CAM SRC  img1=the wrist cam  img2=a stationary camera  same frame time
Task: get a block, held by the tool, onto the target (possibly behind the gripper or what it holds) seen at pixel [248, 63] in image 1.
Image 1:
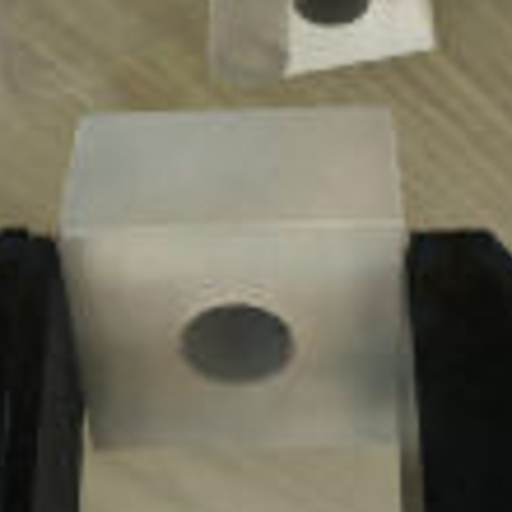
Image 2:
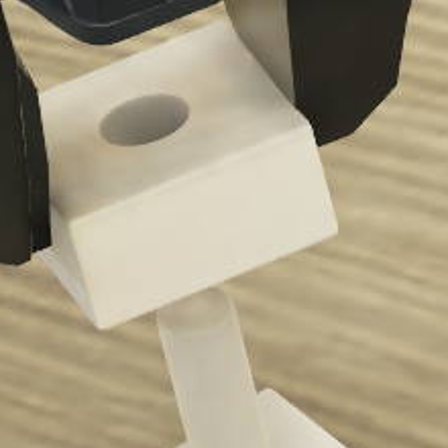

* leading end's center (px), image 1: (241,216)
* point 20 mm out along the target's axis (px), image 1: (243,228)
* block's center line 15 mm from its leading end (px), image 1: (238,346)
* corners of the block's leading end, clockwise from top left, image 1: (78,110), (390,100), (389,312), (107,321)
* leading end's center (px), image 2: (176,229)
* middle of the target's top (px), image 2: (193,309)
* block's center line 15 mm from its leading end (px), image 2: (145,119)
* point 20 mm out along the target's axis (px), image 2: (161,183)
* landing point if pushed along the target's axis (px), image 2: (202,330)
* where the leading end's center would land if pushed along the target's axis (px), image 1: (246,86)
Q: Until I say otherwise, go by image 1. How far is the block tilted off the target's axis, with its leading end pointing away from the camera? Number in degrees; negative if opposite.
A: +10.6
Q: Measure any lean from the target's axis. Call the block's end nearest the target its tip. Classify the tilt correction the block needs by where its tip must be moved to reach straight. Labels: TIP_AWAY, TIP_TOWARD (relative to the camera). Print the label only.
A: TIP_TOWARD
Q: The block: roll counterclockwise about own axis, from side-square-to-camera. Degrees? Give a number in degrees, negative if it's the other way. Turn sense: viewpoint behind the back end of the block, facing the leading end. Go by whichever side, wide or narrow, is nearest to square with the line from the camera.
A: +3.9
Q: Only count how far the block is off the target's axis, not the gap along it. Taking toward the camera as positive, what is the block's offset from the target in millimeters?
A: -4.0 mm
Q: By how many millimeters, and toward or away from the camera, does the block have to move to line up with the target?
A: 4.0 mm toward the camera.
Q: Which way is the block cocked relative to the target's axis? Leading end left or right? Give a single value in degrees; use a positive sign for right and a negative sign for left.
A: -0.3
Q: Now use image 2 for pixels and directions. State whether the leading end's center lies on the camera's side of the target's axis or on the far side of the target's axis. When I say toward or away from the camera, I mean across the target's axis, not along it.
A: camera's side
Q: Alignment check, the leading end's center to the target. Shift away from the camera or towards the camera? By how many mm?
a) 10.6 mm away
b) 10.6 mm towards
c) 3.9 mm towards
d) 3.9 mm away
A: d
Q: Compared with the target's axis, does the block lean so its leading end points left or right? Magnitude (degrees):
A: right, 1.4°
